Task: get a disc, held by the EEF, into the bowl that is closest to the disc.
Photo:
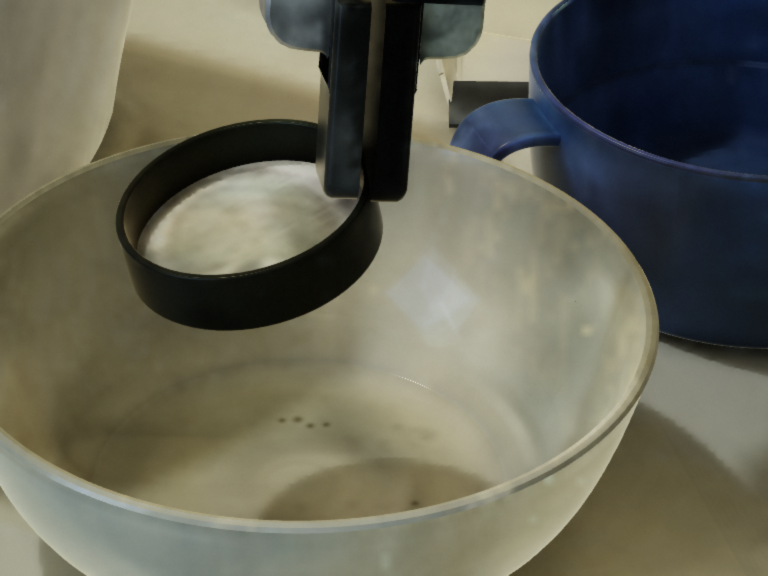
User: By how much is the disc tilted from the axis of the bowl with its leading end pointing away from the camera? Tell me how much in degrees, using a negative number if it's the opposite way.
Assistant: +5
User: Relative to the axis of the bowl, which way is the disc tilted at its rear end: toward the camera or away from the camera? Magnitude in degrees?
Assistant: 5° toward
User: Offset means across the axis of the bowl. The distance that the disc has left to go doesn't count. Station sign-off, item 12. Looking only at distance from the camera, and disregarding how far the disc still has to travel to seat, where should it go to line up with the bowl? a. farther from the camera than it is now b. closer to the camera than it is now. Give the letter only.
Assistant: a
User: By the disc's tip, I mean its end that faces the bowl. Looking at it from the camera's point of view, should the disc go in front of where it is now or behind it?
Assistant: behind
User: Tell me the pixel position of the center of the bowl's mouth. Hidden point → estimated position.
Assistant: x=299, y=302
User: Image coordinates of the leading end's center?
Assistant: x=257, y=248
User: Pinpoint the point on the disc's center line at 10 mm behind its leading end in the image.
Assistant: x=246, y=207
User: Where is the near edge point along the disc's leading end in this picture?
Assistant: x=258, y=330
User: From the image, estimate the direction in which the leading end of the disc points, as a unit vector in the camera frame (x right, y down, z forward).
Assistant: [0.18, 0.77, 0.62]
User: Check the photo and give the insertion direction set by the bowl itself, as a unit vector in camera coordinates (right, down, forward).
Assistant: [-0.02, 0.83, 0.55]
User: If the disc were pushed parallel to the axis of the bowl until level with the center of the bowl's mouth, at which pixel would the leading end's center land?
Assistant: x=257, y=309
